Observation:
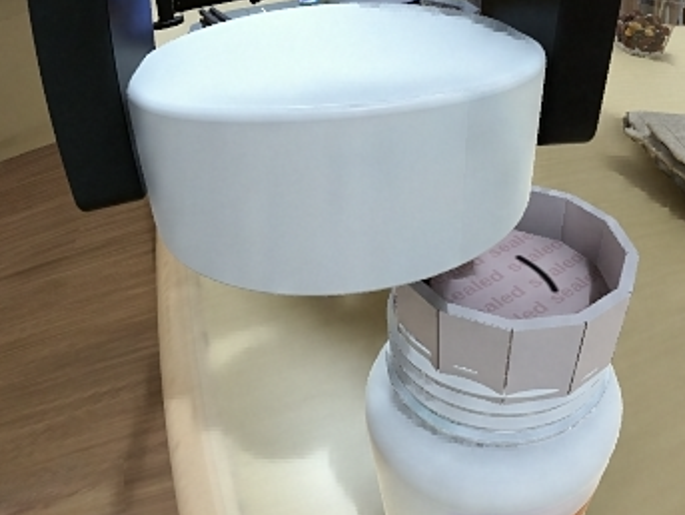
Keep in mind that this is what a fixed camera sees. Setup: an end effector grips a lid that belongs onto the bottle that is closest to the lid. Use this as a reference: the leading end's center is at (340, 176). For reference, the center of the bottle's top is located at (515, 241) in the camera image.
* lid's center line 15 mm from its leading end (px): (334, 53)
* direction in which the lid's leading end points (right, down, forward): [-0.07, 0.76, 0.65]
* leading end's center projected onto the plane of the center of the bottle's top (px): (353, 286)
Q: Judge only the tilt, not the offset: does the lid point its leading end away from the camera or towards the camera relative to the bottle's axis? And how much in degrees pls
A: towards, 1 degree
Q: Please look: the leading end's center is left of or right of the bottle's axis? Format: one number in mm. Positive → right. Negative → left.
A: -23.3
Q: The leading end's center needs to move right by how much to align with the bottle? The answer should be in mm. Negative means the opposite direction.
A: 23.3
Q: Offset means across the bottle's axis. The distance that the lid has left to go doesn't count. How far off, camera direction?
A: 10.7 mm too close to the camera.
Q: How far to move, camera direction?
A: 10.7 mm away from the camera.
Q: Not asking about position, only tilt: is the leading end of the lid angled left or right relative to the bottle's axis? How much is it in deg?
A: left, 1 degree
